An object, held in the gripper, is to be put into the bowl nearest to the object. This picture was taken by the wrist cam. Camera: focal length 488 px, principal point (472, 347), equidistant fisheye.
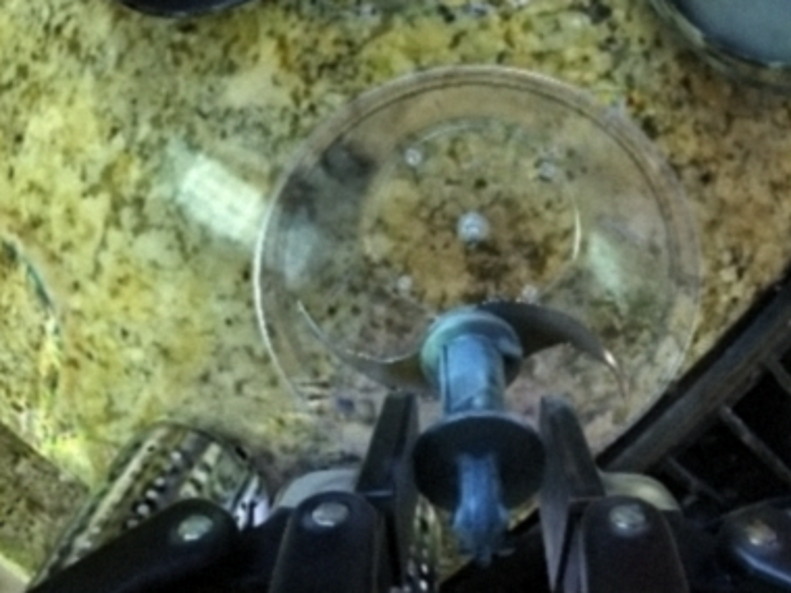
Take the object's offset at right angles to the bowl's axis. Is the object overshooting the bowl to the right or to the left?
left
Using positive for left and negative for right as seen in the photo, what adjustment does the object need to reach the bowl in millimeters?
-3.3 mm
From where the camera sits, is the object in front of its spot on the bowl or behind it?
behind
